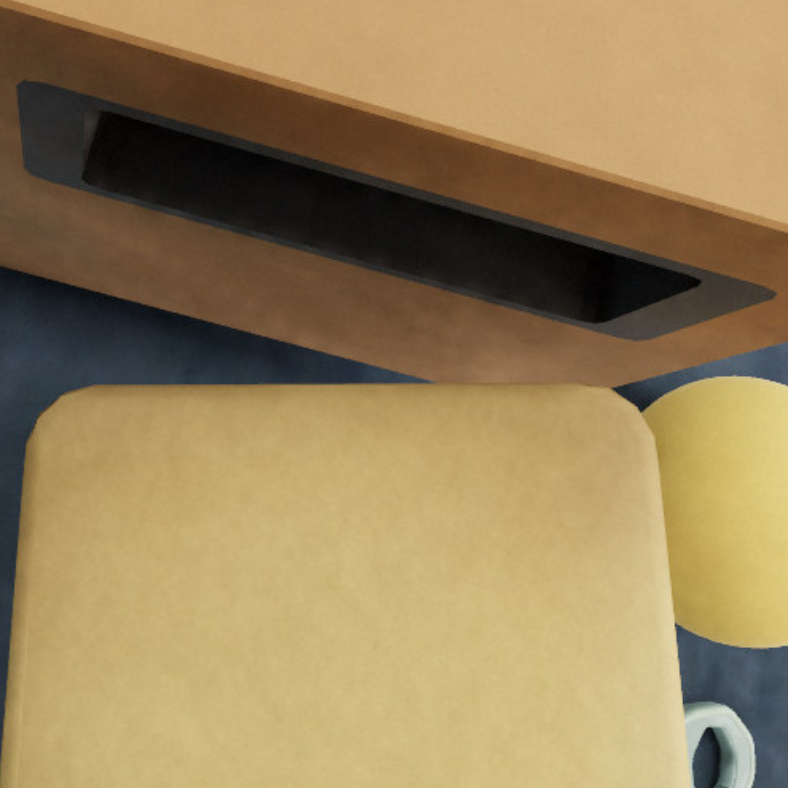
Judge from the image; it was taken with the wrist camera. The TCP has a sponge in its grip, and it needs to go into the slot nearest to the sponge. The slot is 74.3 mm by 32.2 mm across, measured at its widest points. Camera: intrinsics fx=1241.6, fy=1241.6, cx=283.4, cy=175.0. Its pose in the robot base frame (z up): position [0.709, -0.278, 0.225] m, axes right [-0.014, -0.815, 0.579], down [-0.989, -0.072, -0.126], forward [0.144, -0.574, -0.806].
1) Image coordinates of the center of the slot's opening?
(372, 228)
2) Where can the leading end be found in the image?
(337, 402)
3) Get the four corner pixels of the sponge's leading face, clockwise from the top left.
(55, 381), (623, 378), (580, 421), (100, 422)
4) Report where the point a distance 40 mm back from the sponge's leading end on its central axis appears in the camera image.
(340, 764)
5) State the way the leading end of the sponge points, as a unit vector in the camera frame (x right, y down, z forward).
[0.01, -0.93, 0.36]
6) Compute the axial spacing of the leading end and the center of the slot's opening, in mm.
21.7 mm
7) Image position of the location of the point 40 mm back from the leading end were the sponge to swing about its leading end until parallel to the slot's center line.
(260, 752)
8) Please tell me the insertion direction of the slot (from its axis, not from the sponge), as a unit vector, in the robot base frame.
[0.95, -0.30, 0.00]
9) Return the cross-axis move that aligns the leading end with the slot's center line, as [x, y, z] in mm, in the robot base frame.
[0.6, 2.0, 2.1]
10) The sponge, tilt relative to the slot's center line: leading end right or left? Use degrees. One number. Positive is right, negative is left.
-13
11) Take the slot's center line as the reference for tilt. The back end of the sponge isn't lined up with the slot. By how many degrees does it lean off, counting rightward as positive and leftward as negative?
+13°
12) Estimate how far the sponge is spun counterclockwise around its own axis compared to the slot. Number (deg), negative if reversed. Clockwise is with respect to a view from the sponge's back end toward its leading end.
+13
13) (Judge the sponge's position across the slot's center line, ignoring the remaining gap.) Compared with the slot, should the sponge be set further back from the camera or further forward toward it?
Further forward
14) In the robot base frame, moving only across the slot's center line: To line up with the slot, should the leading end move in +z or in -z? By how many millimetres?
+z, 2.1 mm
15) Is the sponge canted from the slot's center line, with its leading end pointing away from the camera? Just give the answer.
Yes
